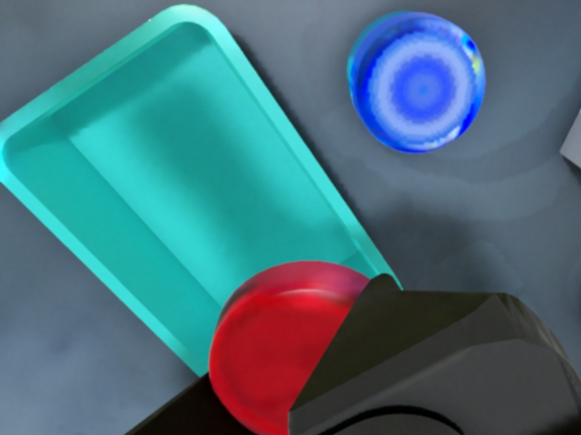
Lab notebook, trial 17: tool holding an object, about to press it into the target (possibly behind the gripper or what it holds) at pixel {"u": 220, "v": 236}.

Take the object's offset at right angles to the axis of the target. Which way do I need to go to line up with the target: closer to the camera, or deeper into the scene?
Deeper into the scene.

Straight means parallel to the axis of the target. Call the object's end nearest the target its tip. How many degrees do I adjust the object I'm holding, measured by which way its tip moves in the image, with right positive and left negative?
-7°

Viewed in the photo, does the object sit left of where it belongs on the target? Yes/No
No

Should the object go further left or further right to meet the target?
left
